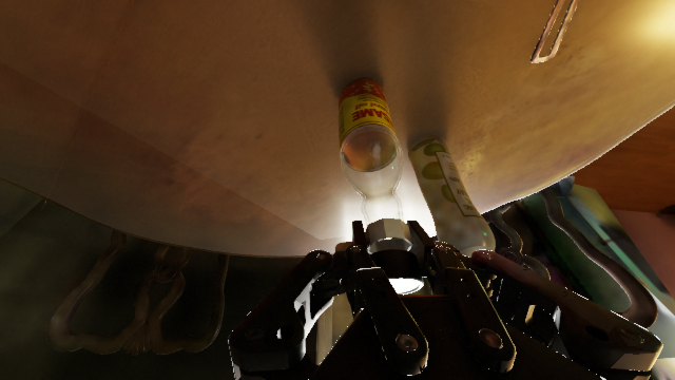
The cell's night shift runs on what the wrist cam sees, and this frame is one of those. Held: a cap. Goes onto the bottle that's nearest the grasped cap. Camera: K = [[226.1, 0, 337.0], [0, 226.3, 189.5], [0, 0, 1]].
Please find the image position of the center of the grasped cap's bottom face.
(388, 260)
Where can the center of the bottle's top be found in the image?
(389, 248)
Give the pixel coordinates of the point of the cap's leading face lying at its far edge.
(390, 270)
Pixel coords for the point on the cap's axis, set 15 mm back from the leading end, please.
(392, 284)
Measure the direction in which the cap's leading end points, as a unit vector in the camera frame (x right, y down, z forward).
[-0.02, -0.76, 0.65]
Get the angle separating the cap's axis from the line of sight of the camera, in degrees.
68°
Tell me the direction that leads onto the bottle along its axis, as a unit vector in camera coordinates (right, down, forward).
[-0.02, -0.75, 0.66]
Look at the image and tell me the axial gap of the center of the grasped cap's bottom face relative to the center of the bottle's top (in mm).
6.7 mm
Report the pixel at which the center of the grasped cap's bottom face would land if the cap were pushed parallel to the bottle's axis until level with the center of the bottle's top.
(387, 251)
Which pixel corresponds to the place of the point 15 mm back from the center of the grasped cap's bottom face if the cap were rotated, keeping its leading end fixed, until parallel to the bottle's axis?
(393, 284)
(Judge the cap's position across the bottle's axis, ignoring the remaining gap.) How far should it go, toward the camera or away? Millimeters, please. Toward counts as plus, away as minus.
+3.7 mm
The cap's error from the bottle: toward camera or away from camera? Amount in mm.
Away from camera, 3.7 mm.
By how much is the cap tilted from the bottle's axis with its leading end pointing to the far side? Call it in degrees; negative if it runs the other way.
-1
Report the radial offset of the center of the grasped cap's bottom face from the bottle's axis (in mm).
4.2 mm
